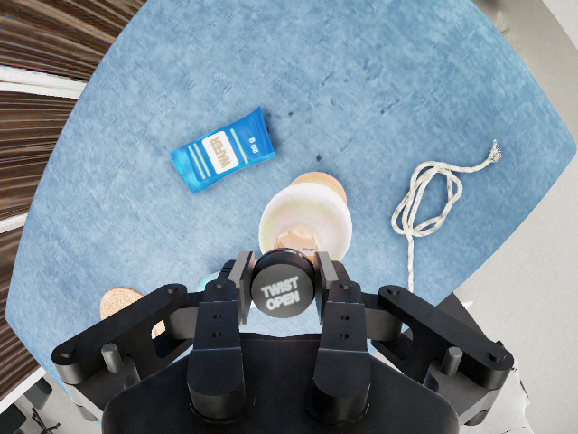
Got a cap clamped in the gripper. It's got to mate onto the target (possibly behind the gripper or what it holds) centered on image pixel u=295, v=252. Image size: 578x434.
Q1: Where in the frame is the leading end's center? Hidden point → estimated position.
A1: (283, 277)
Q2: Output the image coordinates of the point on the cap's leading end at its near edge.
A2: (293, 248)
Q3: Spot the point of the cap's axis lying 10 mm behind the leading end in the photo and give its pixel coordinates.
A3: (283, 285)
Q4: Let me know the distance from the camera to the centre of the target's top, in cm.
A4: 16.6 cm
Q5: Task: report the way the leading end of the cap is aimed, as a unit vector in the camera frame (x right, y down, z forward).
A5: [0.00, -0.24, 0.97]
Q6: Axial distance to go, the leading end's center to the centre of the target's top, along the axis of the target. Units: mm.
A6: 15.3 mm
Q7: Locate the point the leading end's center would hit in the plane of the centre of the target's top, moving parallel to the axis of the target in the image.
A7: (287, 266)
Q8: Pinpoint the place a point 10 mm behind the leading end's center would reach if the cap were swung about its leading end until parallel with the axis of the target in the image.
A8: (280, 285)
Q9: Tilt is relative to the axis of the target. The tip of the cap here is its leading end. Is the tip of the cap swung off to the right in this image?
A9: No.
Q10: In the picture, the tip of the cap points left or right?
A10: left
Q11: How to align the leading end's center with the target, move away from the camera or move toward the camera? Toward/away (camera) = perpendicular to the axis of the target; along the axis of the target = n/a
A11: Toward
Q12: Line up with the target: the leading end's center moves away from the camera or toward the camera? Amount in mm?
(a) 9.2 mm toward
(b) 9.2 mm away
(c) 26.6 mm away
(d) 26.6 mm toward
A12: a
